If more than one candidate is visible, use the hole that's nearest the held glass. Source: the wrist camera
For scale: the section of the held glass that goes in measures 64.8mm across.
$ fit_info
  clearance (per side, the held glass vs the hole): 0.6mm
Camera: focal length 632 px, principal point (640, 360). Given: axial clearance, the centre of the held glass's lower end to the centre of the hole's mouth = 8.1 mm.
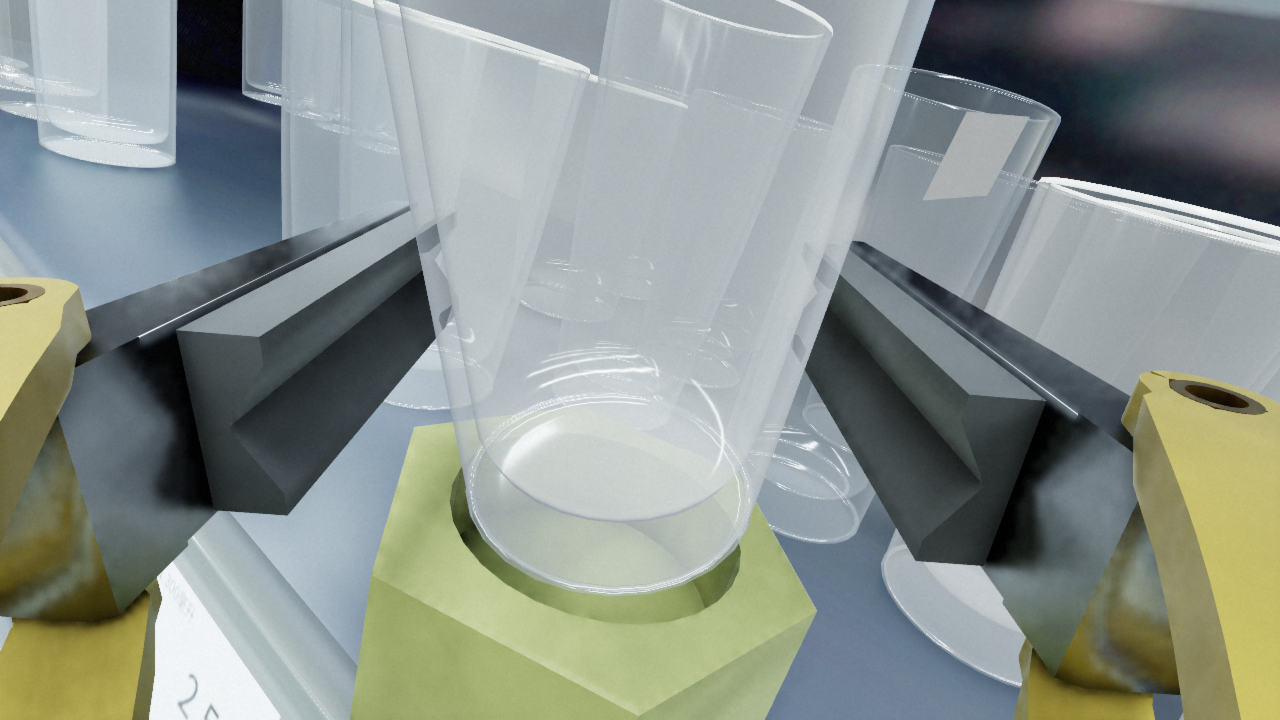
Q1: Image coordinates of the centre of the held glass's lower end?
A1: (611, 481)

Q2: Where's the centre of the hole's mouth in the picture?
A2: (600, 509)

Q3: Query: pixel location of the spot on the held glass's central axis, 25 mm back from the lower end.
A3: (619, 390)

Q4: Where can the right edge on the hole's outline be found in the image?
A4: (741, 552)

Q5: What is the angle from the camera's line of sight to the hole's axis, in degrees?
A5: 55

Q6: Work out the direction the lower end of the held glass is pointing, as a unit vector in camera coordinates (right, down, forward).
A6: [-0.08, 0.84, 0.54]

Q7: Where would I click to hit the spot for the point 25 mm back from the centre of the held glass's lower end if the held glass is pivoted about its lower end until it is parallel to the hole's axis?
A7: (641, 381)

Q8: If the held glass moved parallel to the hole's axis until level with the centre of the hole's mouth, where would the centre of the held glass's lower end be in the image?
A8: (602, 511)

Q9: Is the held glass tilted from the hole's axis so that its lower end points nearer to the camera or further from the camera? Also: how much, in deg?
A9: 12° further

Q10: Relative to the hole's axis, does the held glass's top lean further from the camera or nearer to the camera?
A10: Nearer

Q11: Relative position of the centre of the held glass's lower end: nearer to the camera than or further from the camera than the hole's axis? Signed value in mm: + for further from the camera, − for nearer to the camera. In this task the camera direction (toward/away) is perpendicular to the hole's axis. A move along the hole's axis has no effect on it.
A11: -0.3

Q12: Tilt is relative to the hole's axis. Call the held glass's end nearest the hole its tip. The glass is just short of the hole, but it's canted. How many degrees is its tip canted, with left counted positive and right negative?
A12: -9°

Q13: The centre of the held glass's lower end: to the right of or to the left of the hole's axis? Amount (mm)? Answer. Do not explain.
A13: 0.6 mm right

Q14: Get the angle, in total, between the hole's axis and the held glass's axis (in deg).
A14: 15
